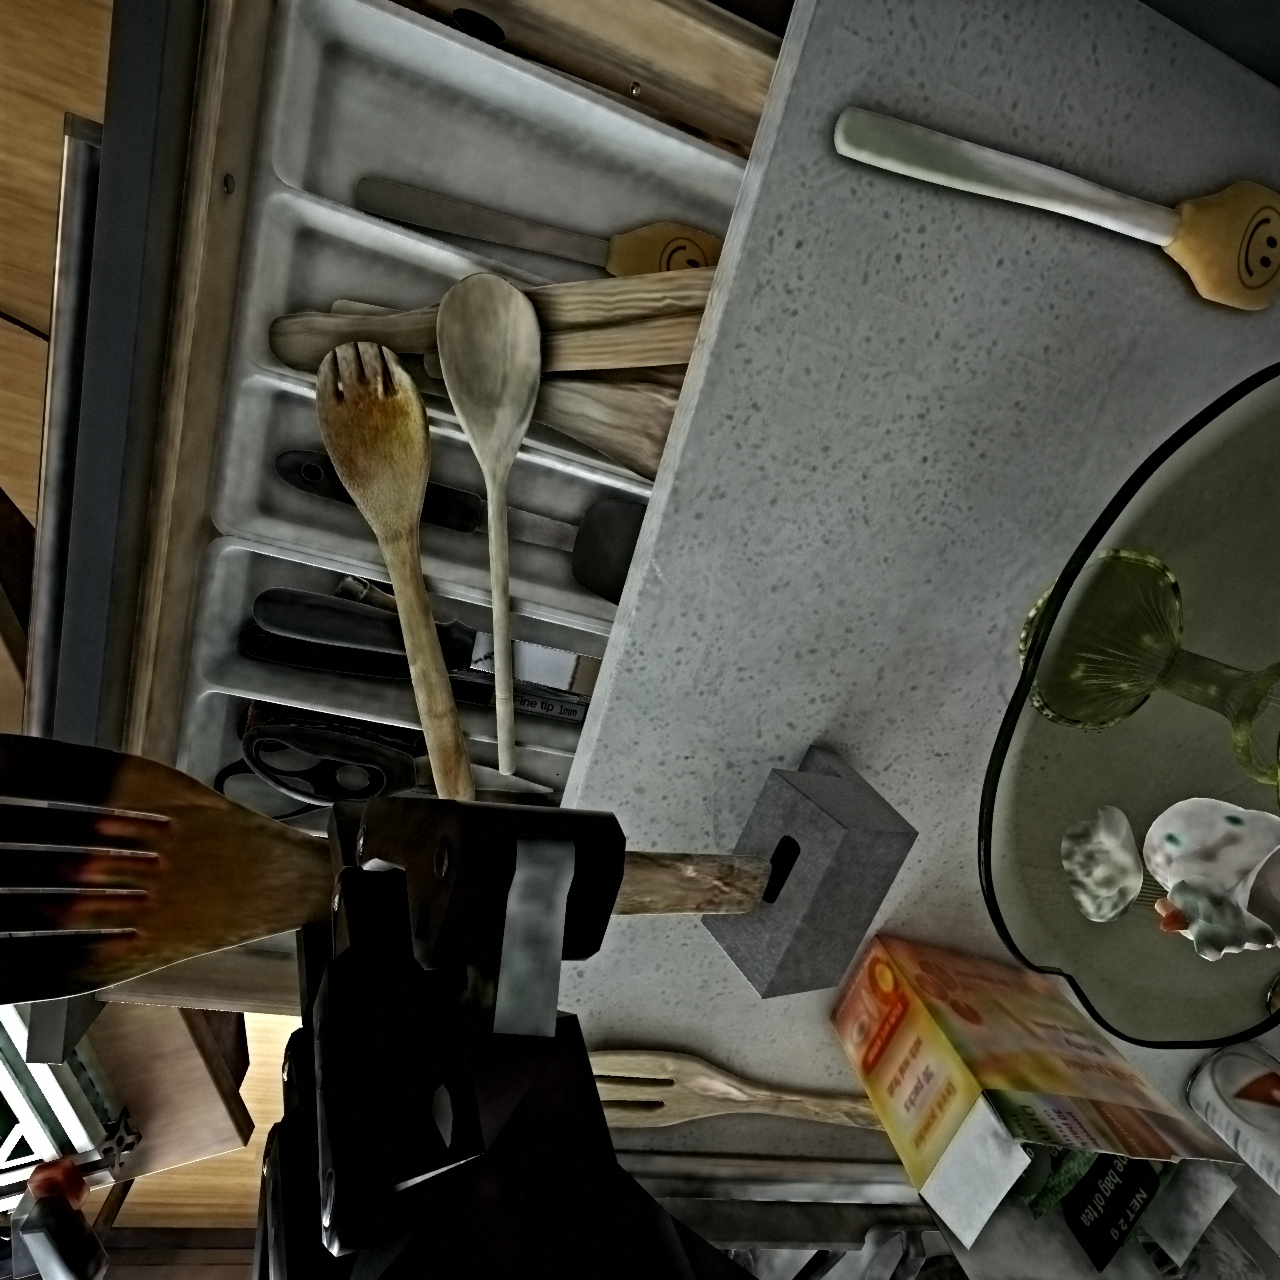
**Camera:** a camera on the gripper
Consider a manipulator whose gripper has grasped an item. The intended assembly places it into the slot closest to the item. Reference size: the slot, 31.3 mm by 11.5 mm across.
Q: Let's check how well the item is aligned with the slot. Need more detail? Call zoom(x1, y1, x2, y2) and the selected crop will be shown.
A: zoom(580, 700, 860, 980)
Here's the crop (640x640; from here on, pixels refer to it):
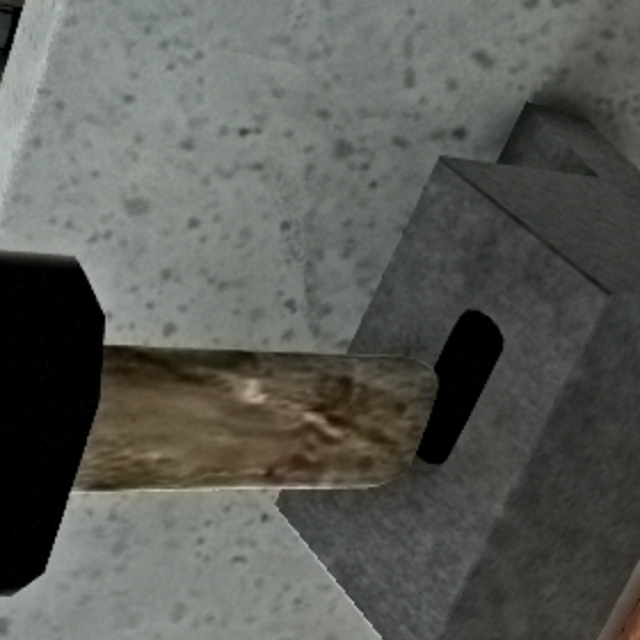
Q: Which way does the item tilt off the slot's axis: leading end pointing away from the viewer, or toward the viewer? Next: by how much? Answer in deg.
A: 0°
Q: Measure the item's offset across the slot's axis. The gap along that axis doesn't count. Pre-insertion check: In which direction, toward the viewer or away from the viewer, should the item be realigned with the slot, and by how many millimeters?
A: Toward the viewer, 6.4 mm
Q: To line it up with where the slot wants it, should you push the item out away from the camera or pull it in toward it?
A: Pull in
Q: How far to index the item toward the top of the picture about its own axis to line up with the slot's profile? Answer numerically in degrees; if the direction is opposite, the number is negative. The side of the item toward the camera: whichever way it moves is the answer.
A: -7
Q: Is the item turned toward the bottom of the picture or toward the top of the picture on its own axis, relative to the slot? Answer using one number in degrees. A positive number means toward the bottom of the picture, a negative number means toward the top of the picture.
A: -7
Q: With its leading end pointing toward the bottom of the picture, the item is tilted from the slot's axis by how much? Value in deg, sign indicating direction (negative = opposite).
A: 1
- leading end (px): [421, 421]
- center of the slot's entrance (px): [453, 387]
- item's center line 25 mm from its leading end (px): [327, 420]
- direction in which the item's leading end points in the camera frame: [0.78, 0.22, 0.58]
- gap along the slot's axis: 2.2 mm
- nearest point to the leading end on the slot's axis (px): [445, 387]
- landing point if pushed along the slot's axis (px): [429, 421]
